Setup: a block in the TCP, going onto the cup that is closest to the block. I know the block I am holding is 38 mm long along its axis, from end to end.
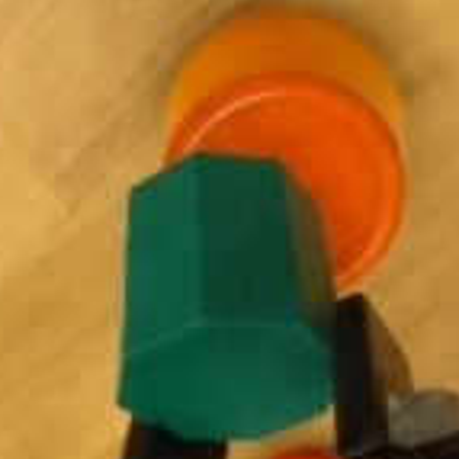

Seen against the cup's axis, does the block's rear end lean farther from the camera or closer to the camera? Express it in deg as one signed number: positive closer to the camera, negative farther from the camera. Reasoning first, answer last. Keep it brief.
If it were straight, the block would be seen about 19° from end-on
It's seen about 47° from end-on
Its rear end leans 47 - 19 = 28° farther from the camera, so its leading end points closer to the camera
Answer: -28

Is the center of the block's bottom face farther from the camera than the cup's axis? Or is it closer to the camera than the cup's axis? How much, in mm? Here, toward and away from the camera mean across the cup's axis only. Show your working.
Leading end at (219, 223), cup at (282, 200)
Gap along the axis ≈ 22.9 mm
Pushed straight on, it lands at (228, 191)
Its miss has a component of 1.3 px closer to the camera
Scale that way ≈ 4.24 px/mm
Offset = 1.3 / 4.24 = 0.3 mm
Answer: Closer, 0.3 mm

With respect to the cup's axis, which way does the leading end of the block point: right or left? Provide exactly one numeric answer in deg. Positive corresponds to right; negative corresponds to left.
-11

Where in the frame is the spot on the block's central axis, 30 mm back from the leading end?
(229, 349)

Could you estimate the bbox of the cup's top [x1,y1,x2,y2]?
[168, 85, 397, 305]

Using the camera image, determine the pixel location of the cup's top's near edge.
(299, 86)

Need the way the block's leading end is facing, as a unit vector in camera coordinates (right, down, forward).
[-0.09, -0.63, 0.77]

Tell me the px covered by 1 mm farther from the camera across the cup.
4.2
